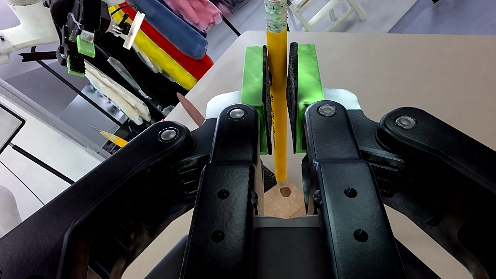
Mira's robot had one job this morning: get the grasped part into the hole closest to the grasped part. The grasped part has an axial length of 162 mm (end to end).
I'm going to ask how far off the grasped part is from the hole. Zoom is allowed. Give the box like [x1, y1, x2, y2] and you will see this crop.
[230, 130, 330, 230]
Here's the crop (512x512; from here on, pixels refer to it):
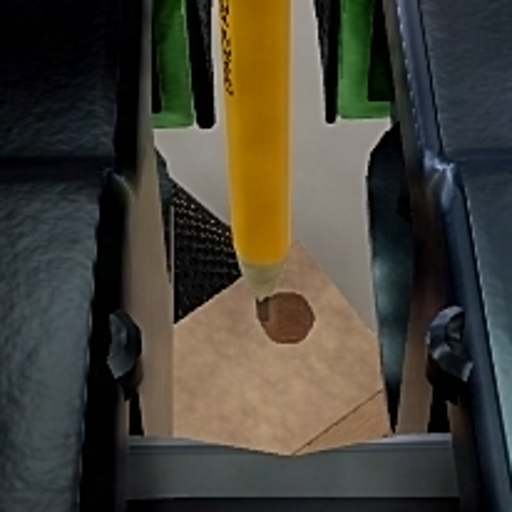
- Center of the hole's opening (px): (286, 317)
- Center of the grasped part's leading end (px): (263, 319)
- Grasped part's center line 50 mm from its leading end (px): (258, 152)
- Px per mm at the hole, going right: 6.8
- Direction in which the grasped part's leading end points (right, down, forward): [0.10, 0.54, 0.83]

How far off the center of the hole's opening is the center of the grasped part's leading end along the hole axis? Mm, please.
Hard to tell from nearly end-on: roughly 0 to 18 mm. A side view would settle it.
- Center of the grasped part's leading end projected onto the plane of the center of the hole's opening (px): (264, 328)

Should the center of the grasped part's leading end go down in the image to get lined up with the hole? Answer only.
No

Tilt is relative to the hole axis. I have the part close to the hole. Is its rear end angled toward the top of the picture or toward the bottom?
Top

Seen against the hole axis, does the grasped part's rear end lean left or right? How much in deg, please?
Right, 1 degree

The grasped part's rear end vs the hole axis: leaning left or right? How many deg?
Right, 1 degree

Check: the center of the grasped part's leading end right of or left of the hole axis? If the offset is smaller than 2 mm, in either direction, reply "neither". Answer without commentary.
Left

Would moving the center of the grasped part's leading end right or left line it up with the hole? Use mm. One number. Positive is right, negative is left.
+3.4
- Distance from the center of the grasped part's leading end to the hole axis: 3.7 mm
